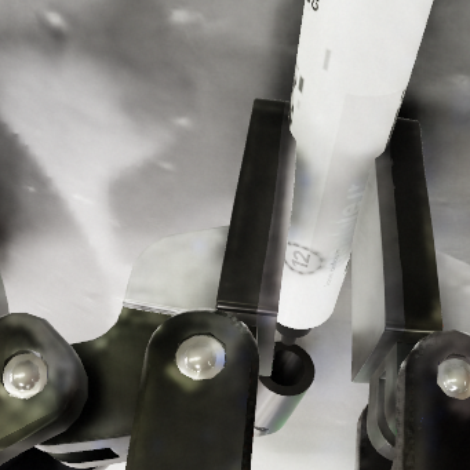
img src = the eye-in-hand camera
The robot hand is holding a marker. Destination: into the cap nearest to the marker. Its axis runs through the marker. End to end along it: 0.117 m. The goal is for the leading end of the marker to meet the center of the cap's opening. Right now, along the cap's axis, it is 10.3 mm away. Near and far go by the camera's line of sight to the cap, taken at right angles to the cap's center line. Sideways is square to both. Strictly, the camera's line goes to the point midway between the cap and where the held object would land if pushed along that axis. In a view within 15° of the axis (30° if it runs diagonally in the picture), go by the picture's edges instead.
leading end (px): [287, 342]
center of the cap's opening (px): [285, 368]
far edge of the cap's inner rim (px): [294, 353]
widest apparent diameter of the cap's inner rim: 40 px
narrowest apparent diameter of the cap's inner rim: 35 px
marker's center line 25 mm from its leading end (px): [301, 286]
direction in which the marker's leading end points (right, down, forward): [-0.13, 0.73, 0.67]
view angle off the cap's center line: 28.7°
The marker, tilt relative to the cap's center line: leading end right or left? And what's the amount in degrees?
7.5° right
